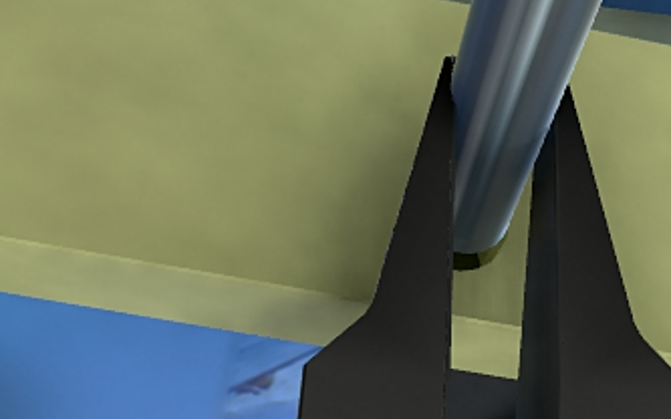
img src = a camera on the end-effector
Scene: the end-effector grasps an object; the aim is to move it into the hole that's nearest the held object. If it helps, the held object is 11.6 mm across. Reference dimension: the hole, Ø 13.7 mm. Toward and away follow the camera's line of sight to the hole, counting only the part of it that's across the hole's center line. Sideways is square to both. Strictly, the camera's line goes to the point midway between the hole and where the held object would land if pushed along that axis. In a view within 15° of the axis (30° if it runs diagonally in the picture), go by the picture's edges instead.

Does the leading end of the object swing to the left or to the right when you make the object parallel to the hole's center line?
Left
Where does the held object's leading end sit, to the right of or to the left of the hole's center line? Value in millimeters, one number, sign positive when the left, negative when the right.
-0.3
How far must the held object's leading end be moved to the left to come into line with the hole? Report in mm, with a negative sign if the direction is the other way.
0.3
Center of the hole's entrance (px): [456, 220]
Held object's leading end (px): [463, 210]
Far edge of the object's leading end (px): [482, 176]
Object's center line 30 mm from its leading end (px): [511, 69]
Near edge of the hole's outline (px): [432, 263]
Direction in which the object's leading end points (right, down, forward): [-0.11, 0.62, 0.78]
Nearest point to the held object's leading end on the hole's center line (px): [463, 207]
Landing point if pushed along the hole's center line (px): [456, 223]
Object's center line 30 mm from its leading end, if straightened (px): [533, 83]
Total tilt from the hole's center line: 5 deg
